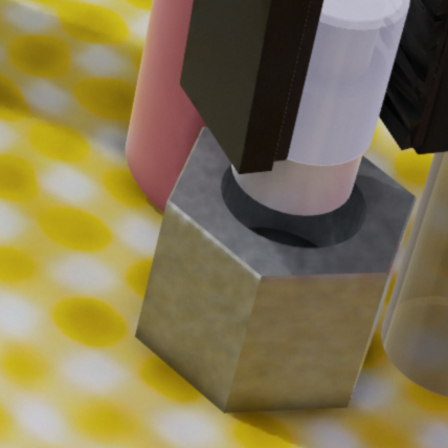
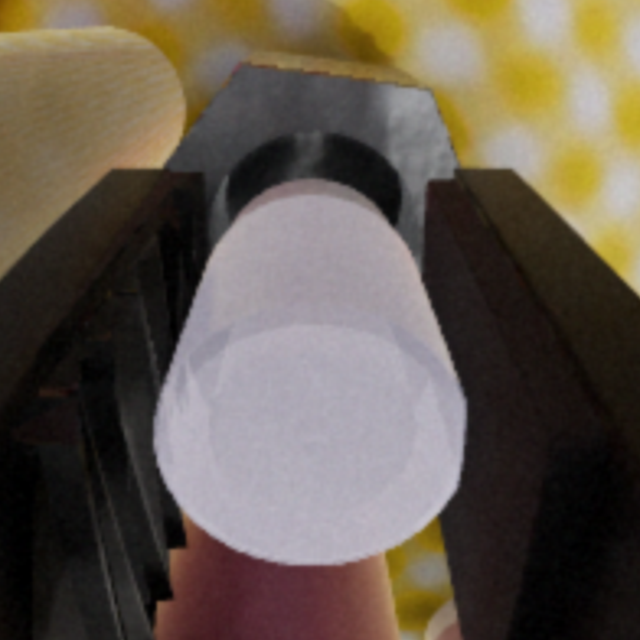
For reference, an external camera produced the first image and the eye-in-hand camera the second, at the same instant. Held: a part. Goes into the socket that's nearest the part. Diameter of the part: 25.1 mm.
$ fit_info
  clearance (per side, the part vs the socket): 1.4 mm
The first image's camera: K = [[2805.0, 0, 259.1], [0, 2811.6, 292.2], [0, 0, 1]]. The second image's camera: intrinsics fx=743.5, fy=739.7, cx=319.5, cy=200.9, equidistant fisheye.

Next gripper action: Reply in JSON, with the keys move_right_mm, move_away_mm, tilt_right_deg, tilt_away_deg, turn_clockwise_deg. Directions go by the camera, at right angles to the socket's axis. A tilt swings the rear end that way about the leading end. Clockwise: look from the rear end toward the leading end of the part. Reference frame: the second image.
{"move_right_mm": 0.3, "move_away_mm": -3.3, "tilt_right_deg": 0, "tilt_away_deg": 0, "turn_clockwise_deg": 0}
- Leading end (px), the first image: (292, 174)
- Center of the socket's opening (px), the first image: (294, 198)
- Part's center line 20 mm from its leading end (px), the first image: (314, 91)
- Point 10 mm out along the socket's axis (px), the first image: (305, 157)
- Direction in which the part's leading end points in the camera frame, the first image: [-0.20, 0.73, 0.66]
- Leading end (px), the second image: (311, 265)
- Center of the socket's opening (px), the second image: (313, 234)
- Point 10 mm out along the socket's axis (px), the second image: (313, 258)
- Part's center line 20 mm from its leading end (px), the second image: (311, 326)
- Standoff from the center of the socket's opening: 3.0 mm
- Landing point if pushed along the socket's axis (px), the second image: (311, 257)
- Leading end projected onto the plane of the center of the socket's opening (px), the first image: (289, 186)
